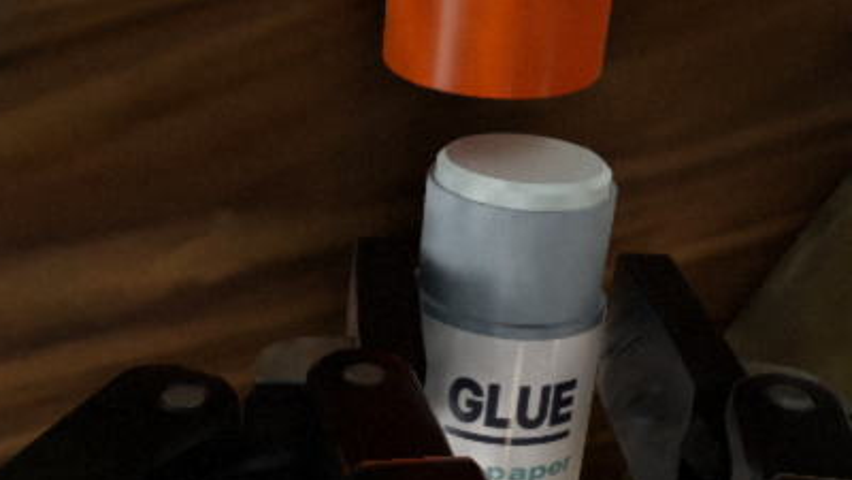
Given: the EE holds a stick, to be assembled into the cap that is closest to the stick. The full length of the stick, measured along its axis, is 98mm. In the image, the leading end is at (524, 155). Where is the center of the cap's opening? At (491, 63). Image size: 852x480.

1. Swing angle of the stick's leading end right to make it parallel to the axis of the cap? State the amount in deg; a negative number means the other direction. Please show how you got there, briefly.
Leading end at (524, 155)
30 mm back along its center line: (499, 362)
If it were straight, that would be at (500, 355)
The difference has a component of 1.0 px left
At about 7.25 px/mm, that's 1.0 / 7.25 = 0.1 mm
Its tail end leans asin(0.1 / 30) = 0° that way
So: 0
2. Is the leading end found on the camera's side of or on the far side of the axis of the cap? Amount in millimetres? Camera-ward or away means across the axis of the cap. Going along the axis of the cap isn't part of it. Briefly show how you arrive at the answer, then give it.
Leading end at (524, 155), cap at (491, 63)
Gap along the axis ≈ 11.6 mm
Pushed straight in, it lands at (535, 68)
Its miss has a component of 1.9 px towards the camera
Scale that way ≈ 2.42 px/mm
Offset = 1.9 / 2.42 = 0.8 mm
So: 0.8 mm to the camera's side
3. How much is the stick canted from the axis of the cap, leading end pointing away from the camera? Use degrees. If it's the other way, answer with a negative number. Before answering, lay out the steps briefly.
Leading end at (524, 155)
30 mm back along its center line: (499, 362)
If it were straight, that would be at (500, 355)
The difference has a component of 7.3 px towards the camera
At about 3.65 px/mm, that's 7.3 / 3.65 = 2.0 mm
Its tail end leans asin(2.0 / 30) = 4° that way, so its leading end points away from the camera
So: +4
